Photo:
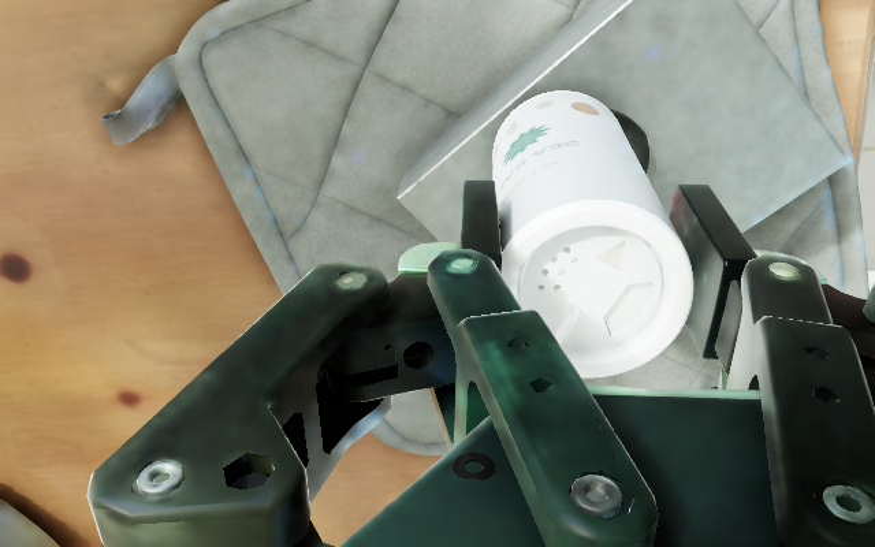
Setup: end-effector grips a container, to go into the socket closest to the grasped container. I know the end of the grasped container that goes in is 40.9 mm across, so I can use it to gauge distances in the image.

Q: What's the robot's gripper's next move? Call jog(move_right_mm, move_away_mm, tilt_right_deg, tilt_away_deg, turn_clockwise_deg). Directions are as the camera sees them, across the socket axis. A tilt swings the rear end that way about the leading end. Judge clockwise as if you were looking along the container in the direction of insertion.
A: jog(6.6, 9.8, -1, 1, 0)
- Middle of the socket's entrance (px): (584, 175)
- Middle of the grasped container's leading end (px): (558, 155)
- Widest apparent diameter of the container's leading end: 134 px
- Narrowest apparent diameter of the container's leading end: 123 px
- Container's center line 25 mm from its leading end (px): (565, 184)
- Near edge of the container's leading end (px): (544, 92)
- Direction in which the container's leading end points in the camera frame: [0.07, -0.47, 0.88]
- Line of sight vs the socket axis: 23°
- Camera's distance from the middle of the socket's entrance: 24.5 cm
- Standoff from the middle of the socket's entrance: 3 mm
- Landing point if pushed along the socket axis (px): (557, 151)
